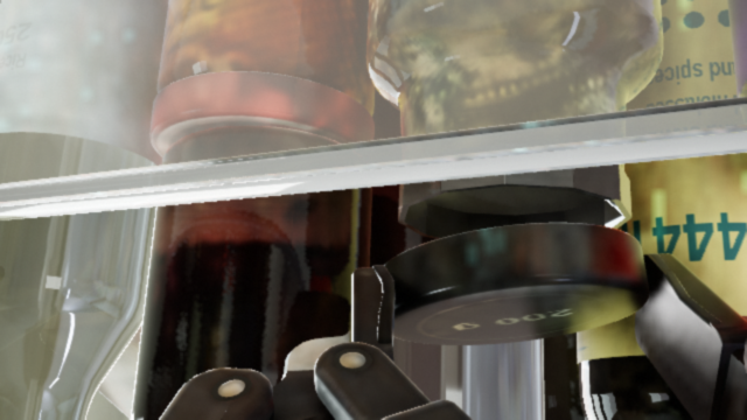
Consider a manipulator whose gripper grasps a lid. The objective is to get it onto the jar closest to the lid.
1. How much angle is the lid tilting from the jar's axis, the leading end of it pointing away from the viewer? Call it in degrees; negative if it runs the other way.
4
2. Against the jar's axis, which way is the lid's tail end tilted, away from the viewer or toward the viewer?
Toward
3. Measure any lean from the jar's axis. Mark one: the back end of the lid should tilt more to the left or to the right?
left
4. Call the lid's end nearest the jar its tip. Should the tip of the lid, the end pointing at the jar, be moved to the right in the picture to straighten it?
Yes
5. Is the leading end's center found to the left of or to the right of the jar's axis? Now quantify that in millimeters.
1.2 mm left
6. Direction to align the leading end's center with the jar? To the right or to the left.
Right
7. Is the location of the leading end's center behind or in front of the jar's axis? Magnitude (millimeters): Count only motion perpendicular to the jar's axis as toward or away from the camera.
0.1 mm behind
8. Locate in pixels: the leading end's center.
(505, 267)
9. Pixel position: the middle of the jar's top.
(510, 221)
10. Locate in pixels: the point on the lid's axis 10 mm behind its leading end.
(511, 310)
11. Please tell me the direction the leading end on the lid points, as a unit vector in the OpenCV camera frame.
[-0.07, -0.93, 0.36]
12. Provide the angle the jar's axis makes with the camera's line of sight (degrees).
74
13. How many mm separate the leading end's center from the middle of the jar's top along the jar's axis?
10.9 mm
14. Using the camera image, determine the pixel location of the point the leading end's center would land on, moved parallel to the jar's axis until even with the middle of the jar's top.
(505, 221)
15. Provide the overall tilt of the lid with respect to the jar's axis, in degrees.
9
